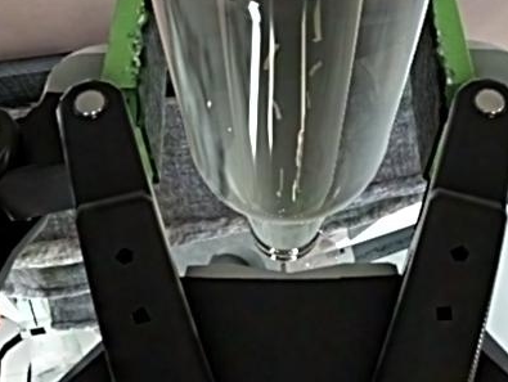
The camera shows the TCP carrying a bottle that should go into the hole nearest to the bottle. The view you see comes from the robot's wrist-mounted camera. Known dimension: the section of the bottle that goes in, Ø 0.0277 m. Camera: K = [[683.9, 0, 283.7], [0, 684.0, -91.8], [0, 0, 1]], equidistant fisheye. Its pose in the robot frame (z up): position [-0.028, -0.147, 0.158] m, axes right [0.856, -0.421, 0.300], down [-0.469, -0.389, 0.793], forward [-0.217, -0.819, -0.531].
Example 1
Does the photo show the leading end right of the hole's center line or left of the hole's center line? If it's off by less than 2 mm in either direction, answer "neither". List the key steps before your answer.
Leading end at [285, 231], hole at [237, 273]
Gap along the axis ≈ 129.7 mm
Pushed straight in, it lands at [229, 273]
Its miss has a component of 7.7 px left
Scale that way ≈ 1.8 px/mm
Offset = 7.7 / 1.8 = 4.3 mm
Answer: left

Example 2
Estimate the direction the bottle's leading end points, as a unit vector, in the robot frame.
[-0.49, -0.86, 0.17]

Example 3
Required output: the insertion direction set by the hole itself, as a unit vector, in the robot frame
[-0.65, -0.76, 0.00]

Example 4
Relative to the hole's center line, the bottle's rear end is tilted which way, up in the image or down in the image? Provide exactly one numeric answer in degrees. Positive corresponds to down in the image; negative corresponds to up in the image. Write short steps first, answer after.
Leading end at [285, 231]
50 mm back along its center line: [286, 185]
If it were straight, that would be at [323, 202]
The difference has a component of 16.1 px up in the image
At about 3.0 px/mm, that's 16.1 / 3.0 = 5.4 mm
Its rear end leans asin(5.4 / 50) = 6° that way, so its leading end points down in the image
Answer: -6

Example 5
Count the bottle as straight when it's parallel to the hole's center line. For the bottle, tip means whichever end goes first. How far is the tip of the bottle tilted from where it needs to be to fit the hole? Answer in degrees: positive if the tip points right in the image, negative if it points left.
+13°
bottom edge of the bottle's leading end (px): [285, 263]
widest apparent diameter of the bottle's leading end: 67 px
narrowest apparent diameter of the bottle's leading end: 61 px
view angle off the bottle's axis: 17°
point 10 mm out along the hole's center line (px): [240, 271]
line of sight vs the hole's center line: 12°
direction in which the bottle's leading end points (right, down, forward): [0.00, 0.70, 0.72]
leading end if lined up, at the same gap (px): [296, 232]
